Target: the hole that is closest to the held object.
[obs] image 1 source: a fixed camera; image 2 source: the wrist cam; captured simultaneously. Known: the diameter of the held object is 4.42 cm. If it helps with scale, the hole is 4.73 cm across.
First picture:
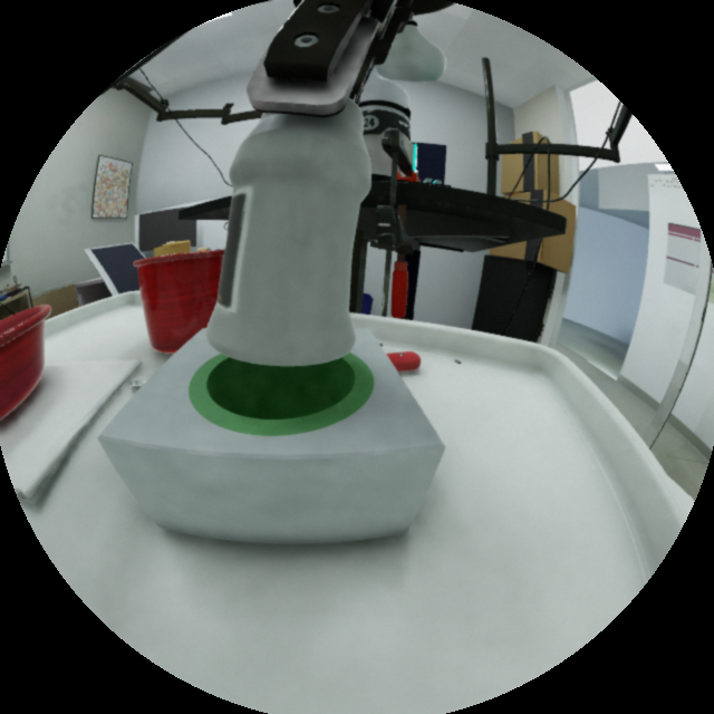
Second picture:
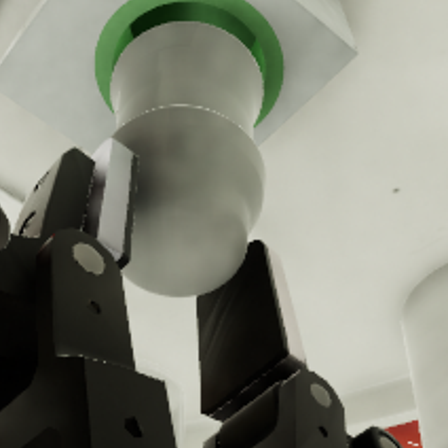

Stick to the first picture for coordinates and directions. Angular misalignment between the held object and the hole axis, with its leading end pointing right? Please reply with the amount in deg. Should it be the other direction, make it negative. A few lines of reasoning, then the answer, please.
Leading end at (280, 335)
50 mm back along its center line: (302, 165)
If it were straight, that would be at (287, 163)
The difference has a component of 15.7 px right
At about 3.64 px/mm, that's 15.7 / 3.64 = 4.3 mm
Its back end leans asin(4.3 / 50) = 5° that way, so its leading end points left
Final answer: -5
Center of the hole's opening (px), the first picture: (280, 372)
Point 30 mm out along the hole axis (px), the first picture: (277, 275)
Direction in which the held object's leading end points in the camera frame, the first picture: [-0.15, 0.92, 0.36]
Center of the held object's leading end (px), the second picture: (186, 91)
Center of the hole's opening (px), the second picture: (188, 72)
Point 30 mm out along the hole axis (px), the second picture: (182, 128)
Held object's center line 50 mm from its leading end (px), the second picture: (180, 193)
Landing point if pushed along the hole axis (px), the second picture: (189, 70)
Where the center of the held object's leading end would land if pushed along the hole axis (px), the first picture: (282, 372)
